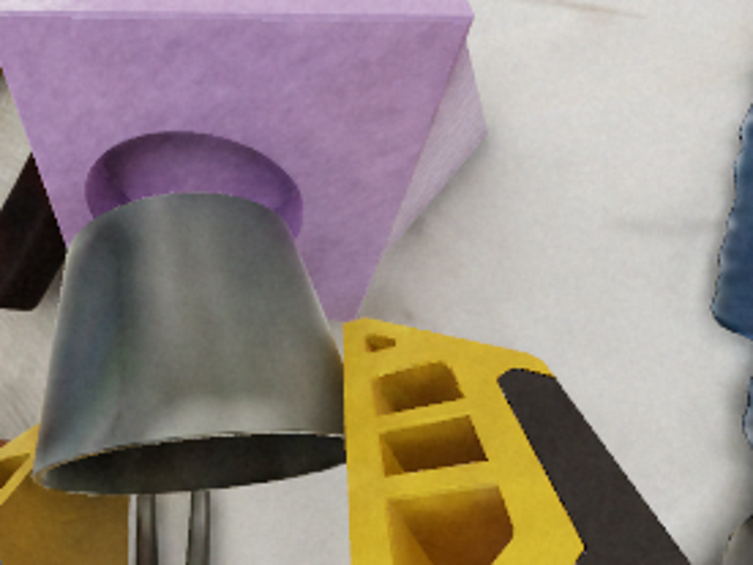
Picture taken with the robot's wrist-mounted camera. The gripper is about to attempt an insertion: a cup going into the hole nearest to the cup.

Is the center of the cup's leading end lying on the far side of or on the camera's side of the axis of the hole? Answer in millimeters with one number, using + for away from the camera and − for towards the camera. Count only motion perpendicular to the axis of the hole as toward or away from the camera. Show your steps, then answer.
Leading end at [179, 250], hole at [191, 211]
Gap along the axis ≈ 17.5 mm
Pushed straight in, it lands at [188, 193]
Its miss has a component of 17.4 px towards the camera
Scale that way ≈ 2.39 px/mm
Offset = 17.4 / 2.39 = 7.3 mm
Answer: -7.3
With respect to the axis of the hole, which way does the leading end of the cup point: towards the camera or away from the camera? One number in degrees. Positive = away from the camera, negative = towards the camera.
-4
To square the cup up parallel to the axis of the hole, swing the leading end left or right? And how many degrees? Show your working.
Leading end at [179, 250]
30 mm back along its center line: [194, 388]
If it were straight, that would be at [157, 382]
The difference has a component of 37.3 px right
At about 5.2 px/mm, that's 37.3 / 5.2 = 7.2 mm
Its back end leans asin(7.2 / 30) = 14° that way, so its leading end points left
Answer: 14° right
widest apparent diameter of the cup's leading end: 222 px
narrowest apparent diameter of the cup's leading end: 108 px
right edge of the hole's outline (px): [300, 229]
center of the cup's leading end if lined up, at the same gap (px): [182, 268]
